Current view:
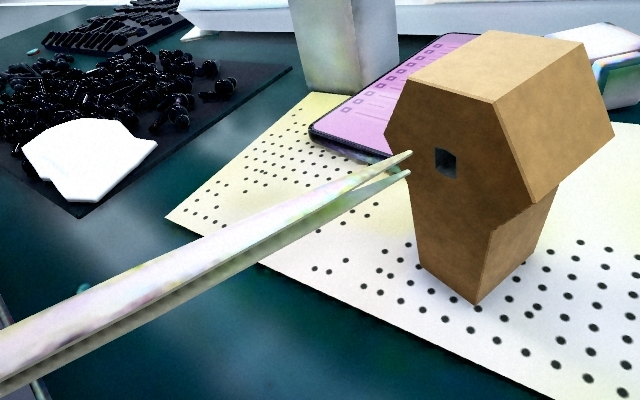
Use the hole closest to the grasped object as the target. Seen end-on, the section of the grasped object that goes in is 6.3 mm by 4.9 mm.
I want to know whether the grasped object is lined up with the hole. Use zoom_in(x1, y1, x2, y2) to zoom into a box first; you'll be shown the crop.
zoom_in(320, 80, 510, 270)
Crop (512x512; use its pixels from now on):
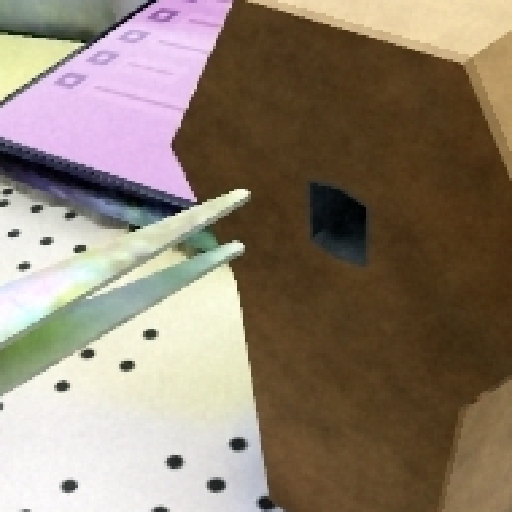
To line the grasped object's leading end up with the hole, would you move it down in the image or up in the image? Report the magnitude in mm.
Down, 5.2 mm
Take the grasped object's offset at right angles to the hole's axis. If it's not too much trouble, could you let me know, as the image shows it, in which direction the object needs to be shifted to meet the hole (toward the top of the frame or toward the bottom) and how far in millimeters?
Toward the bottom of the frame, 5.2 mm
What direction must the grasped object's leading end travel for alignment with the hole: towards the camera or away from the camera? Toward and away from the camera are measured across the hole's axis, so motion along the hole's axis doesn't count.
Away
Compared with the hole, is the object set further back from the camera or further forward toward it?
Further forward
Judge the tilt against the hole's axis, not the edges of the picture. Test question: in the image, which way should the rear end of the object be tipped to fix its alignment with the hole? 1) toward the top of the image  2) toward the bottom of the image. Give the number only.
2
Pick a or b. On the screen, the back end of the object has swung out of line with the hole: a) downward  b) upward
b
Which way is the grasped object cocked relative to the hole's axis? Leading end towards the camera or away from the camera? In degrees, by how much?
Away, 7°
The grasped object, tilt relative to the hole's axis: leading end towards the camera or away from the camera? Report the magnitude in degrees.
Away, 7°
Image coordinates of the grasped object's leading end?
x=242, y=220
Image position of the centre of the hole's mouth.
x=337, y=223
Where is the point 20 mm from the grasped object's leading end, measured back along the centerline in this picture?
x=67, y=305
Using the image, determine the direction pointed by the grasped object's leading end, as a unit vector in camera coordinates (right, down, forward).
[0.82, -0.39, 0.43]
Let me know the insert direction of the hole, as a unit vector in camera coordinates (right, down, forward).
[0.80, -0.51, 0.32]
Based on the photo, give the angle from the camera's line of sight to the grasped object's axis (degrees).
50°
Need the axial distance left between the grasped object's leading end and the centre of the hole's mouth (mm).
12.2 mm
